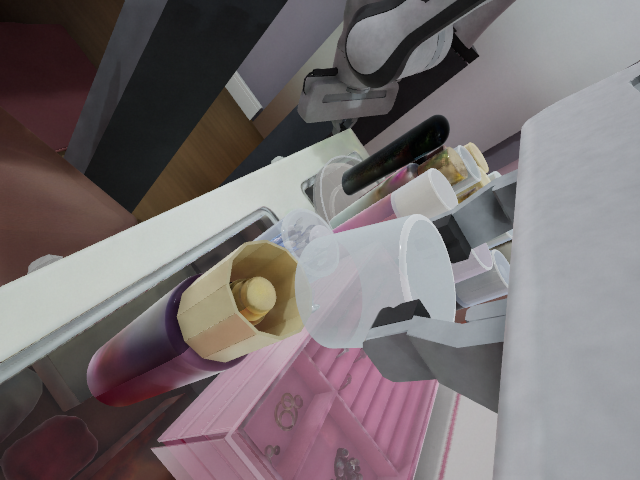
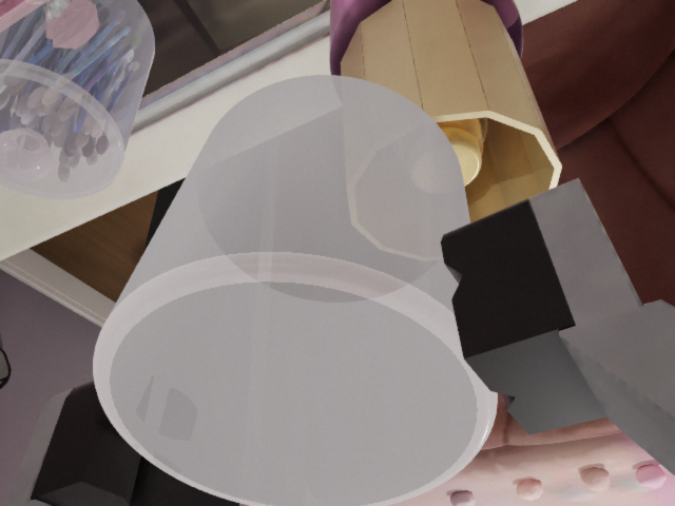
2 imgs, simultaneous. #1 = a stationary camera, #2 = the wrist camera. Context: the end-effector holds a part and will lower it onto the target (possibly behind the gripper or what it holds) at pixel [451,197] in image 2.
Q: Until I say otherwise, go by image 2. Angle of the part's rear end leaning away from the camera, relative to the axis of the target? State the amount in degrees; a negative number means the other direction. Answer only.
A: -14.1

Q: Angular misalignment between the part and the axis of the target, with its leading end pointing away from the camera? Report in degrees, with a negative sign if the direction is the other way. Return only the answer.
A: +14.1

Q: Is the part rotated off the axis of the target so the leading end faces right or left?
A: Right

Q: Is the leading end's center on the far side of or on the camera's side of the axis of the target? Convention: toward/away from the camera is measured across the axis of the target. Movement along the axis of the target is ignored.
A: Camera's side

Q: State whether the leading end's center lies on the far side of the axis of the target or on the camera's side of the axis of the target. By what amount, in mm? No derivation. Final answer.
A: 11.0 mm to the camera's side
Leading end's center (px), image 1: (332,290)
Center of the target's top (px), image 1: (273,286)
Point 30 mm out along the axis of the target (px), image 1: (322,259)
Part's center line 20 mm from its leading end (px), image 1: (371,285)
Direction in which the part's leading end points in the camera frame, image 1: [-0.78, 0.19, 0.60]
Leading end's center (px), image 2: (329,204)
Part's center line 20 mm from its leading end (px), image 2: (318,275)
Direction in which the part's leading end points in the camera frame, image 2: [0.07, -0.62, 0.78]
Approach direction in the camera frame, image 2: [-0.02, -0.79, 0.62]
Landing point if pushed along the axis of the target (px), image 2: (328,173)
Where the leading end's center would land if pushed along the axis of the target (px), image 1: (319,296)

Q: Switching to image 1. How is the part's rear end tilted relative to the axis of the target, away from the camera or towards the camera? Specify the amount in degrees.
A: 2.2 deg away

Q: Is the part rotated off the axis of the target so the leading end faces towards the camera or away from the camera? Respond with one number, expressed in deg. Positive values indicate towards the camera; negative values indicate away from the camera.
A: +2.2
